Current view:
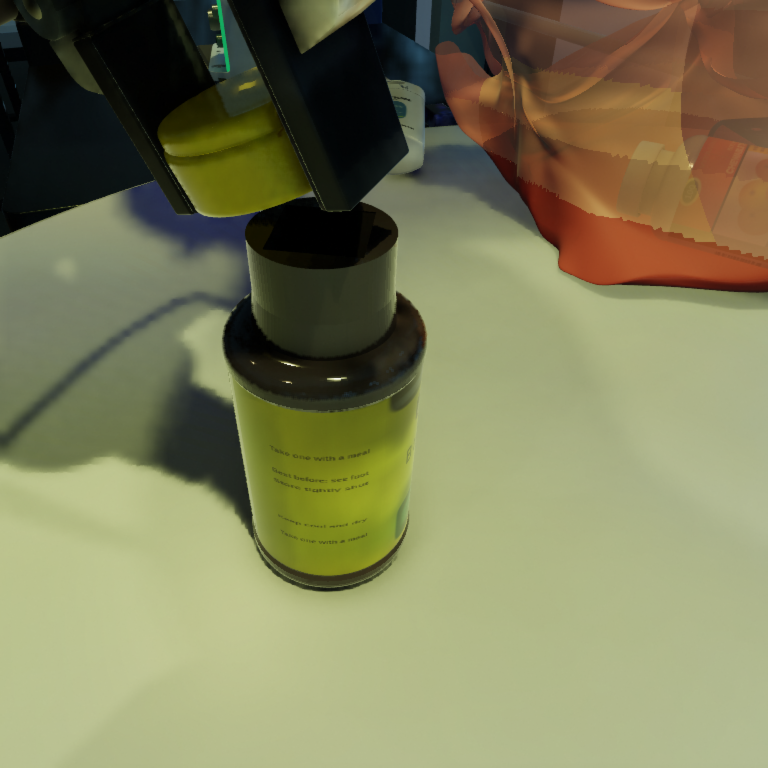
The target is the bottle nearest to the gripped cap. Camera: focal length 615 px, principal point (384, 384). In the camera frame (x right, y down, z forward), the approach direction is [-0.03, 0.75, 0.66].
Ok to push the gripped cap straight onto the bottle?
Not yet. Tilt the gripped cap's top 19° right and 3° towards the camera, pivoting on its lower end. Move the gripped cap 7.3 mm right and 4.1 mm towards the camera. Then push it straight on.
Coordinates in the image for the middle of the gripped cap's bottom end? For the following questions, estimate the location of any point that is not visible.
(283, 166)
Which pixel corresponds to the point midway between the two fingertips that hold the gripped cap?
(286, 192)
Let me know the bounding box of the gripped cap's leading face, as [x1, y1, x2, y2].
[194, 123, 375, 217]
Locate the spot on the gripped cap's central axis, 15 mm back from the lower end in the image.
(252, 92)
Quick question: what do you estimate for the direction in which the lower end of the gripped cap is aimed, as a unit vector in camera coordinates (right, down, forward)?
[0.31, 0.73, 0.61]
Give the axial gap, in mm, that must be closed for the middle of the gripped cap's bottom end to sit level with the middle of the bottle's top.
12.2 mm
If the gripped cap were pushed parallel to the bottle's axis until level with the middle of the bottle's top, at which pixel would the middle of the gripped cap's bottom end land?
(288, 221)
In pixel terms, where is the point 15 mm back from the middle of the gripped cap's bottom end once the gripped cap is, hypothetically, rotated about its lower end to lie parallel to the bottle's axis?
(277, 89)
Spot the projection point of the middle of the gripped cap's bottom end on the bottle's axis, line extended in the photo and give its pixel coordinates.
(319, 173)
